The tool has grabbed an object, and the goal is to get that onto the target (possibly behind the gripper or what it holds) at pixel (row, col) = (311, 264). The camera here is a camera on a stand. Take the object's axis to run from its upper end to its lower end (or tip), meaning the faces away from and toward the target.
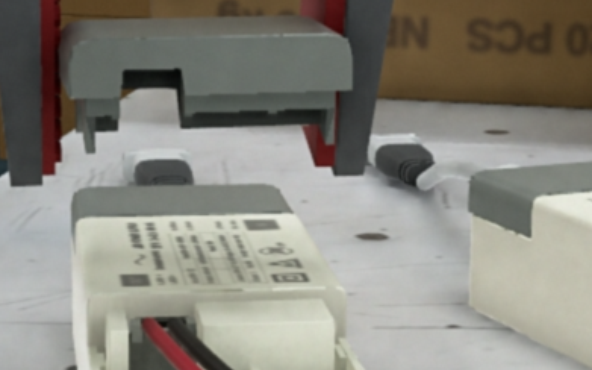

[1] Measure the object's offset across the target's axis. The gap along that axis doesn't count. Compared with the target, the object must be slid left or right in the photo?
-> Right

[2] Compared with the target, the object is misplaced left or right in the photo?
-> Left

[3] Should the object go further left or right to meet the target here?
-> right
